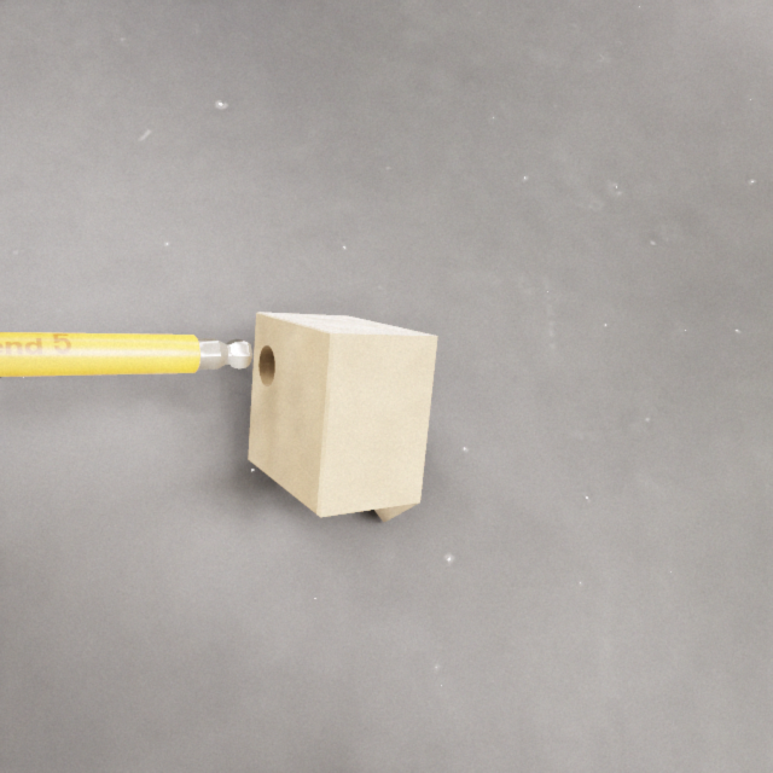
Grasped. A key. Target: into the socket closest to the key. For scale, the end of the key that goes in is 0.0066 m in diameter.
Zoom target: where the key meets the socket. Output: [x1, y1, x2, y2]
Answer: [100, 230, 310, 440]
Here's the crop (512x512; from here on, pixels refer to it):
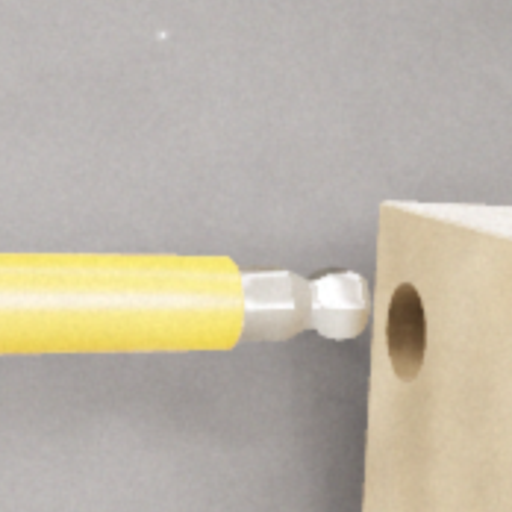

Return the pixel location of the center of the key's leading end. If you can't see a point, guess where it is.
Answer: (361, 302)

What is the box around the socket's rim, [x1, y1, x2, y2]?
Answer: [386, 282, 426, 383]

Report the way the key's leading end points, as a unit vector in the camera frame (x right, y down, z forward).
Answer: [0.83, -0.03, 0.56]

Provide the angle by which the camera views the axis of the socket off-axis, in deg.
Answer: 67 deg

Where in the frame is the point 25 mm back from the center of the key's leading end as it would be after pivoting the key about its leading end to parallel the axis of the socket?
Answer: (56, 300)

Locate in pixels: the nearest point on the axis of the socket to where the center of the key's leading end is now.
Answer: (345, 332)

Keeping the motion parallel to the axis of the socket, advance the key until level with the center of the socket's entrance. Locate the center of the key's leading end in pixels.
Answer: (423, 303)

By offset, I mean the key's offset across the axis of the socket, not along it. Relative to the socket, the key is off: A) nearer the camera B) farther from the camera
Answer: A

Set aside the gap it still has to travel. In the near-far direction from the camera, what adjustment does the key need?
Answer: Move it farther from the camera.

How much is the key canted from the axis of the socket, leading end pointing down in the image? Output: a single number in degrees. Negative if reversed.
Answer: -1

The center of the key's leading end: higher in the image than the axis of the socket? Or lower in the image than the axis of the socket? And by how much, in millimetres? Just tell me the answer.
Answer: higher, 3 mm

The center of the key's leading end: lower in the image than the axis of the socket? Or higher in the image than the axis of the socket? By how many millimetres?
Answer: higher, 3 mm

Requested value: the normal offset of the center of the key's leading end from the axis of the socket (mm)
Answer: 5 mm
